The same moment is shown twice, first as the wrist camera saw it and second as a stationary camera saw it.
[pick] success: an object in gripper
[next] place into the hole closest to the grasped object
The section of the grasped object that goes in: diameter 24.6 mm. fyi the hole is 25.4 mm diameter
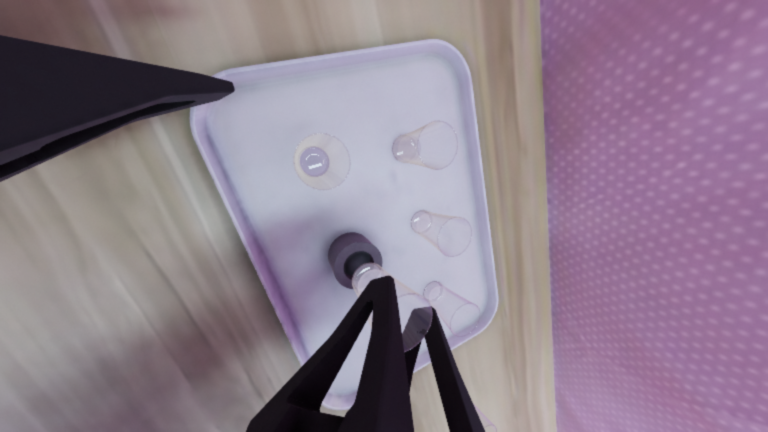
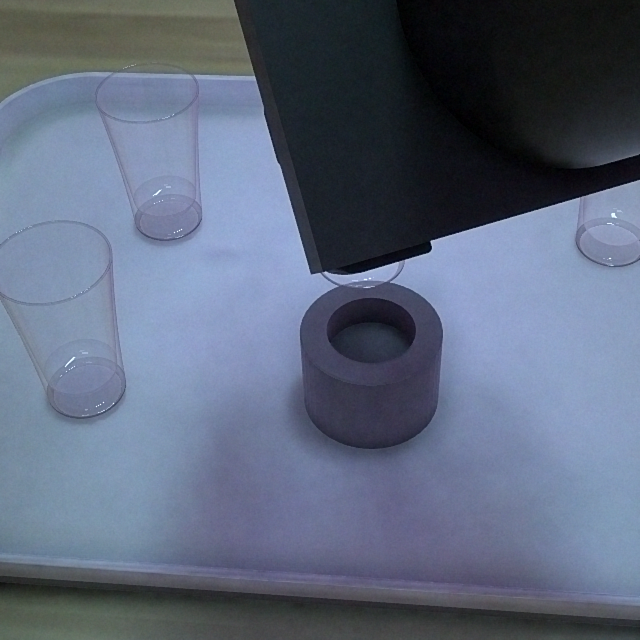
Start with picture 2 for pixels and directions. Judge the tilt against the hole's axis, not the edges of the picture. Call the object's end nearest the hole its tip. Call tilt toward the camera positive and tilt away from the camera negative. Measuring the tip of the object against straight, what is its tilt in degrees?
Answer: +2°
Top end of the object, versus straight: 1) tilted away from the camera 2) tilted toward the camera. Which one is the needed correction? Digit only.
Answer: 2
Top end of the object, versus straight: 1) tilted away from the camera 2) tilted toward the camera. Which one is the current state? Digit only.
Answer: 1
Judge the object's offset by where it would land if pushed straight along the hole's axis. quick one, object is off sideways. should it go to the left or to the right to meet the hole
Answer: to the right
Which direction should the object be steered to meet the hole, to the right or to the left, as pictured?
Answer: It should be steered to the right.
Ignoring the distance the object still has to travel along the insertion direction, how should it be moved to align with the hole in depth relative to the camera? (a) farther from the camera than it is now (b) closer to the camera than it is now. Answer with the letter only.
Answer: a
